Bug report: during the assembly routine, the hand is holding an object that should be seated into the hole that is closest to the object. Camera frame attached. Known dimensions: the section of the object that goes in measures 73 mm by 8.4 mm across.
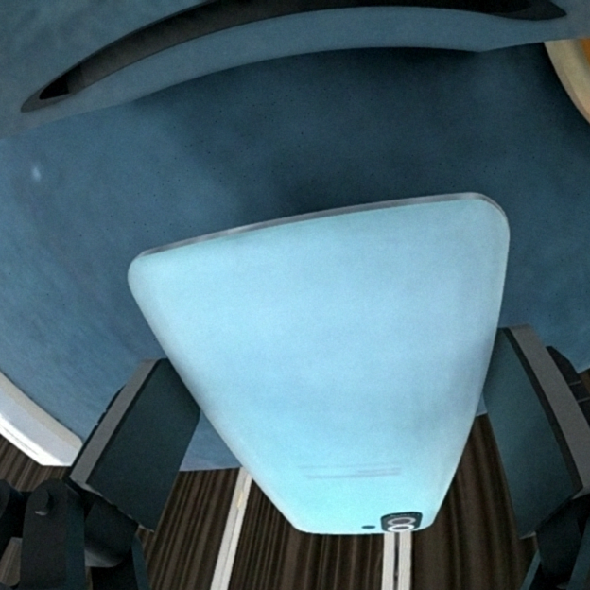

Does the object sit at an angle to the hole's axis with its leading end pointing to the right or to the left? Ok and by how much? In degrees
5° left
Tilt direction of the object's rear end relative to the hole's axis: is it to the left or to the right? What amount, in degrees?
5° right
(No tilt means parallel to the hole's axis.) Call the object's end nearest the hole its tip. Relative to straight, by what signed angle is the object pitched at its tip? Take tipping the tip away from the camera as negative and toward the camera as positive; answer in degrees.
-5°
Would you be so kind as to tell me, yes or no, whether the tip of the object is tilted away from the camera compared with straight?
Yes
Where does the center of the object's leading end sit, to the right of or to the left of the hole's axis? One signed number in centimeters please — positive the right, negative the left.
+0.03
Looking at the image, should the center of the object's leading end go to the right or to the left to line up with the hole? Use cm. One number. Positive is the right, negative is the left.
-0.03
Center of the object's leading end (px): [286, 218]
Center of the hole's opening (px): [245, 9]
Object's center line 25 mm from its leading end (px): [318, 338]
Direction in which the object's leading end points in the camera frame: [-0.24, -0.82, -0.52]
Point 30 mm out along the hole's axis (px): [281, 201]
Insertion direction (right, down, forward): [-0.15, -0.79, -0.59]
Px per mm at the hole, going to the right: 7.5
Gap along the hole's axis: 3.30 cm
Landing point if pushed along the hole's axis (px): [247, 9]
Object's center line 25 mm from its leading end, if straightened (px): [307, 334]
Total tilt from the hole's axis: 7°
